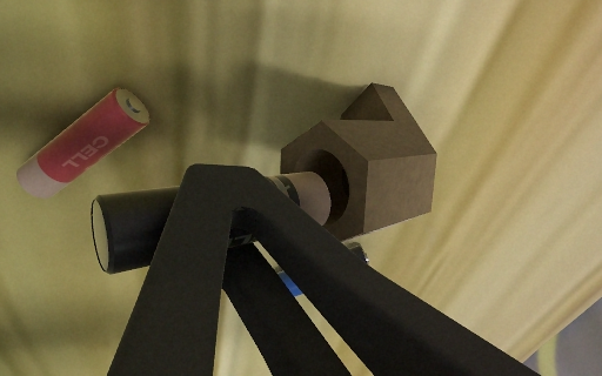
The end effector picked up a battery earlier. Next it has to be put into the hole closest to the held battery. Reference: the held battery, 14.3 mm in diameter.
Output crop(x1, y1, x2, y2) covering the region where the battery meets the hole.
crop(90, 66, 400, 376)
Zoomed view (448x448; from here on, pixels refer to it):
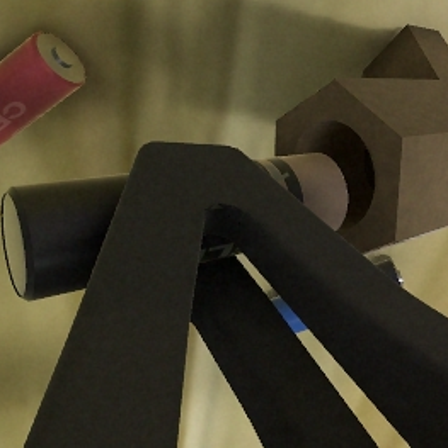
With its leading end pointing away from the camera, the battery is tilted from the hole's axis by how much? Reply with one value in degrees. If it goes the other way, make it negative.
-7
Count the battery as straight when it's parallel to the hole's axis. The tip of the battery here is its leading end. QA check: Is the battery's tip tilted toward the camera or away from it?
The tip is tilted 7° toward the camera.
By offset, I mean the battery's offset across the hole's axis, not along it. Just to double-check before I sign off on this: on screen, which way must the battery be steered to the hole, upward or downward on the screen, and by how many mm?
Upward, 2.8 mm
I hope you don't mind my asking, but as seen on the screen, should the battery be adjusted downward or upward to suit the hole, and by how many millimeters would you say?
Upward, 2.8 mm
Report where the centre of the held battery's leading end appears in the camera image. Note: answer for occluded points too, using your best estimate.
[327, 192]
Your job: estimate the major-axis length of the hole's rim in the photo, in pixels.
111 px
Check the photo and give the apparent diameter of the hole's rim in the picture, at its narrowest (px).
82 px
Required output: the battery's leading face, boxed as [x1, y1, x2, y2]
[303, 153, 354, 231]
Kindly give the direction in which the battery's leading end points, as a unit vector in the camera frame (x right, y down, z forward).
[0.79, -0.11, 0.61]
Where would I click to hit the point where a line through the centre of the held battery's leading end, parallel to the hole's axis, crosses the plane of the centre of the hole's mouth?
[332, 191]
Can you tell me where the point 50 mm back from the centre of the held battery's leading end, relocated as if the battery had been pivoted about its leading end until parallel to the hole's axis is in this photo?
[33, 249]
